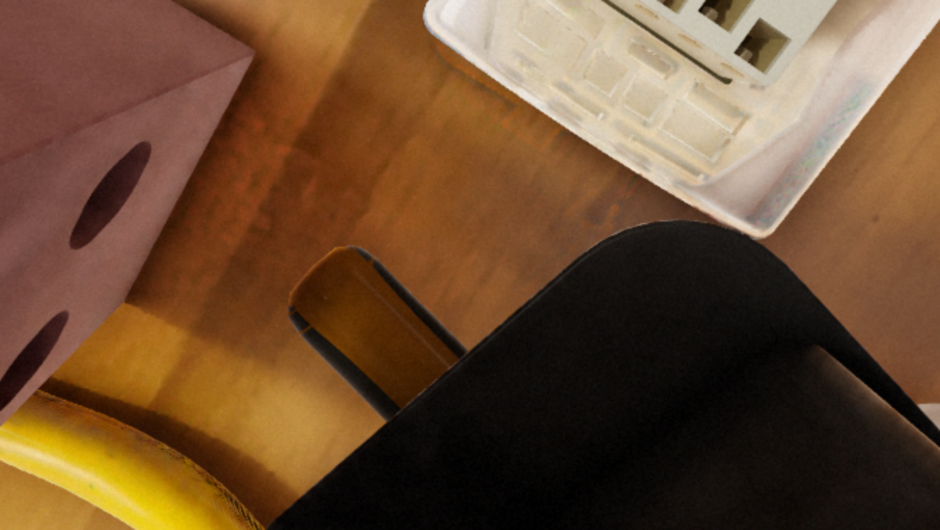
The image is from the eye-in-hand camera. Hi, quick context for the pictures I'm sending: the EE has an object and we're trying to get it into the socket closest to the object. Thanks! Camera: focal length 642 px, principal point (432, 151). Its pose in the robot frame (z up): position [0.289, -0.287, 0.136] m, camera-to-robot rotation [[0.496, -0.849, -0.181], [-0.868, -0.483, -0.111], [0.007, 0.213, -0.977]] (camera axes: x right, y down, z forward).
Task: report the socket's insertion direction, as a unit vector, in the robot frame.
[0.03, 1.00, 0.00]

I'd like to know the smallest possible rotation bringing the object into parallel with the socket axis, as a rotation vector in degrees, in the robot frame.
[5, 0, 14]

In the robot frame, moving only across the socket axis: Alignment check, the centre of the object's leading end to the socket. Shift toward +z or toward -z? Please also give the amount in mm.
+z, 3.3 mm

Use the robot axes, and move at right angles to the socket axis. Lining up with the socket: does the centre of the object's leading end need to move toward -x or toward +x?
-x

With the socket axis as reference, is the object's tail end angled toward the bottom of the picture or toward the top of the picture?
Down

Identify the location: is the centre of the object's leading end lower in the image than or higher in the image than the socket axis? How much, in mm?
Higher, 4.7 mm

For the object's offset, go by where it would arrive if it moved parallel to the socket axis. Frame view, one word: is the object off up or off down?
up

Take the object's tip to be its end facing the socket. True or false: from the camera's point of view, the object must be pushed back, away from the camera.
False

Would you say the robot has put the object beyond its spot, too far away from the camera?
Yes
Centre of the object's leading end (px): (310, 267)
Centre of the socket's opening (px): (112, 194)
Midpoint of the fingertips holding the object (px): (466, 416)
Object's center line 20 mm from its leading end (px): (401, 358)

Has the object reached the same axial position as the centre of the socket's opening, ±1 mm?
No
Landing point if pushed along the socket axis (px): (134, 168)
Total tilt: 15°
